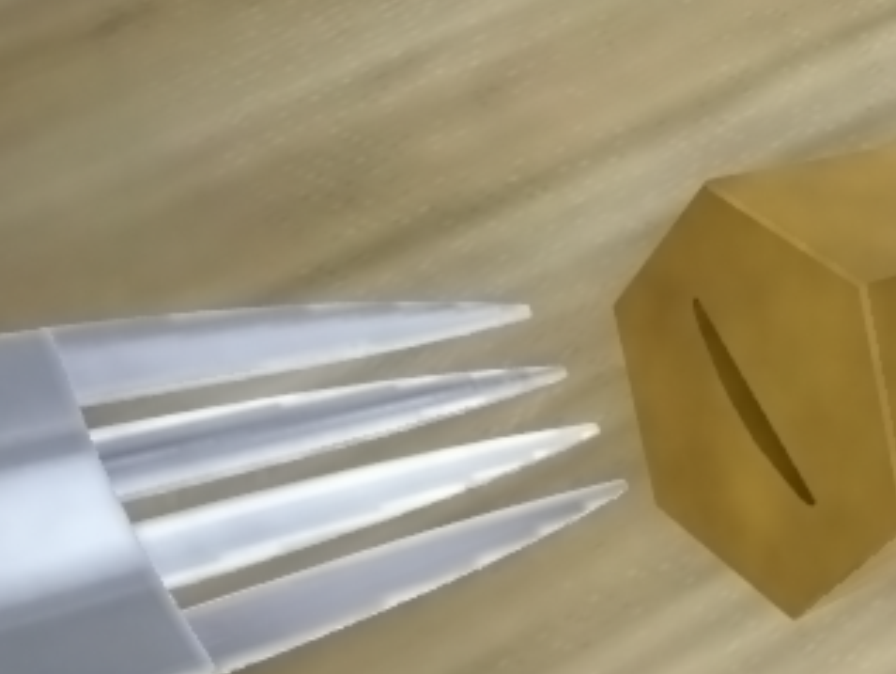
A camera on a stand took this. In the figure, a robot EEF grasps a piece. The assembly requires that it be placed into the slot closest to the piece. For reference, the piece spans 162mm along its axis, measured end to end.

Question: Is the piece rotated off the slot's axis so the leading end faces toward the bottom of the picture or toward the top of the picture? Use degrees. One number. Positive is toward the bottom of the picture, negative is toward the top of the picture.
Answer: 2
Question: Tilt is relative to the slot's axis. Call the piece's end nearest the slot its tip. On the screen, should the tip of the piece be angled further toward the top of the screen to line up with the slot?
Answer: Yes
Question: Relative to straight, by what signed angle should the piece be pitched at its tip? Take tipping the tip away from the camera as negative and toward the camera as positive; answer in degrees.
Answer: +3°
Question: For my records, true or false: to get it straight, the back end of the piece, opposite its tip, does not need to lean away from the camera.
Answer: False
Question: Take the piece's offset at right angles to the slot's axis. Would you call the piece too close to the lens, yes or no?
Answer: Yes
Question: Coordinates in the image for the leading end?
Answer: (582, 397)
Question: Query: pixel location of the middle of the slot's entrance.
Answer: (747, 406)
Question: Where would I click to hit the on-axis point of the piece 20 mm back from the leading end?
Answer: (353, 455)
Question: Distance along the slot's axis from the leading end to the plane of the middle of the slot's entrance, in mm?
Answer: 20.3 mm
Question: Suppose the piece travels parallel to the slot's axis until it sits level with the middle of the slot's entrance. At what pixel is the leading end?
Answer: (769, 342)
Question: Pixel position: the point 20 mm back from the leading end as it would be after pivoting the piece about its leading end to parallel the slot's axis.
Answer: (349, 466)
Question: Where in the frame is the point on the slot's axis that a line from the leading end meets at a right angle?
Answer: (564, 467)
